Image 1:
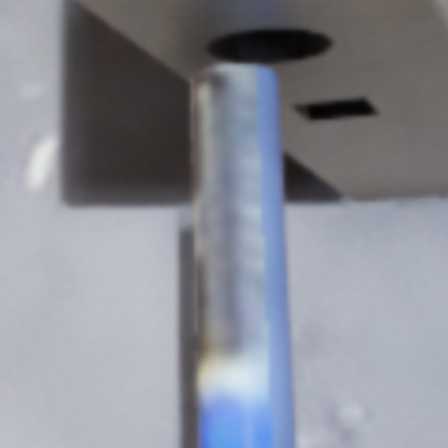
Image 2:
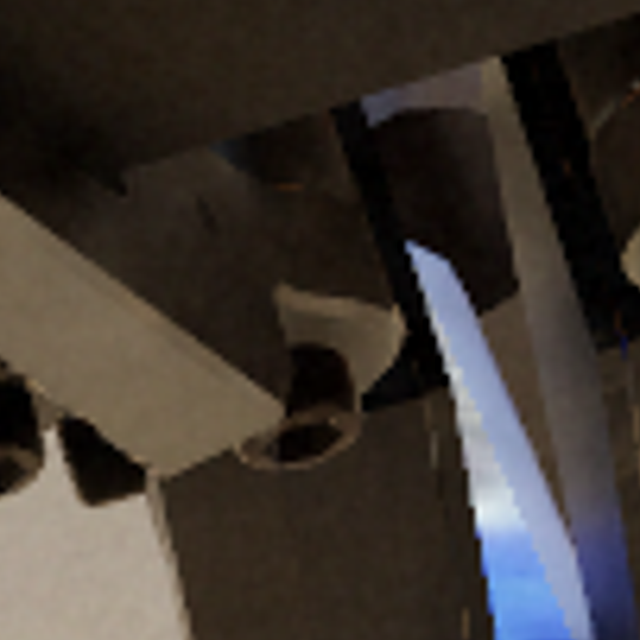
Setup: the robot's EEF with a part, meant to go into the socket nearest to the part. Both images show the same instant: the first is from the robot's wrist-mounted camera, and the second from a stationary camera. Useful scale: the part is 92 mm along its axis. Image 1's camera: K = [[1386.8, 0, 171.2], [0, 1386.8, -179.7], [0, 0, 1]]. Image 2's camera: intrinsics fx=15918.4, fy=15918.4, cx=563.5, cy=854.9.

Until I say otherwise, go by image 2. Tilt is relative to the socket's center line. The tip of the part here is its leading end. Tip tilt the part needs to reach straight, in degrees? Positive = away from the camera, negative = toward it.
-4.8°

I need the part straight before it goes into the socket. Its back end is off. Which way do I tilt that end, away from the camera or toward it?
Away from the camera.

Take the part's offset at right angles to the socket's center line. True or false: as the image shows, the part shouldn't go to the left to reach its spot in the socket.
True

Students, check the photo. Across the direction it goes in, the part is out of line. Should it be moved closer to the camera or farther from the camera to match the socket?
Closer

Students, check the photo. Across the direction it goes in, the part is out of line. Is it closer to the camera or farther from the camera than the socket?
Farther
